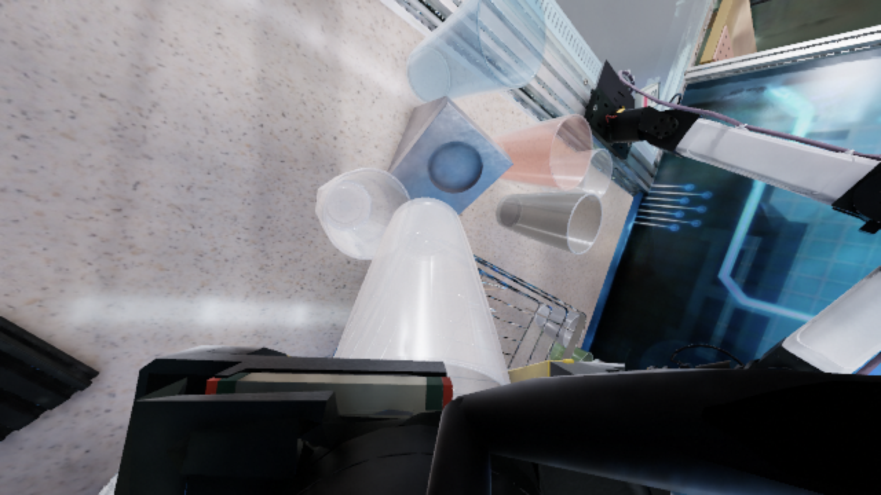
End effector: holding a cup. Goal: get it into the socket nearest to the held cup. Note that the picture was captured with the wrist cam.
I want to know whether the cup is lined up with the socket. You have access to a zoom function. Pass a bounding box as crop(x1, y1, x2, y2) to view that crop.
crop(220, 50, 580, 410)
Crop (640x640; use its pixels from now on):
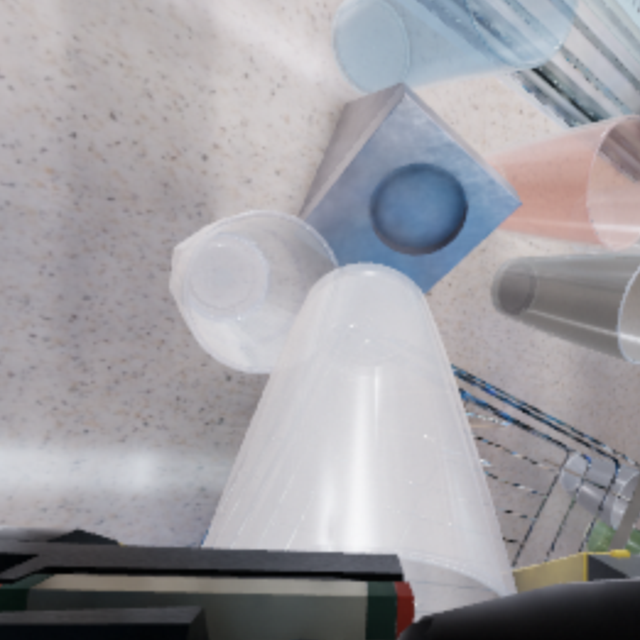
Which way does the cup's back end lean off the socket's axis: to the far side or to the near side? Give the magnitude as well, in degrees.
near side, 3.1 deg
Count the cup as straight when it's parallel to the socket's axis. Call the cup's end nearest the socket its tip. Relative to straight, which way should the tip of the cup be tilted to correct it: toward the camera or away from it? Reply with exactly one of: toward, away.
toward
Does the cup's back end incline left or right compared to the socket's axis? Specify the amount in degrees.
right, 0.3 deg
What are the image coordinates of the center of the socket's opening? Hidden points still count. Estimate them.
(418, 212)
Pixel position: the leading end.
(366, 317)
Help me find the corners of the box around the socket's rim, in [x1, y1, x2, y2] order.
[369, 163, 467, 255]
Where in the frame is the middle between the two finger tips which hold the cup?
(356, 589)
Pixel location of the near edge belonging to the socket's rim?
(417, 163)
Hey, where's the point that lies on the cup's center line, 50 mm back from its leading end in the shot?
(363, 389)
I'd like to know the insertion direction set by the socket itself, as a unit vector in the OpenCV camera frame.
[-0.02, -0.67, 0.75]
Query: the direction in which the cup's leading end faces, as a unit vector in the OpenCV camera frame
[-0.02, -0.62, 0.78]
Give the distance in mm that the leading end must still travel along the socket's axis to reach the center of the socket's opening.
Can't tell exactly from this far: probably 102 to 135 mm. A closer look would help.
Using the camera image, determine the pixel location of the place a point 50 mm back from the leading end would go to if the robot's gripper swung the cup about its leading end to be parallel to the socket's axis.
(363, 394)
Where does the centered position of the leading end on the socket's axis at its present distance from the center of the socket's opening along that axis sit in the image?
(430, 315)
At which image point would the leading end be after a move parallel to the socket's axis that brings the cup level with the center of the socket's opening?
(370, 213)
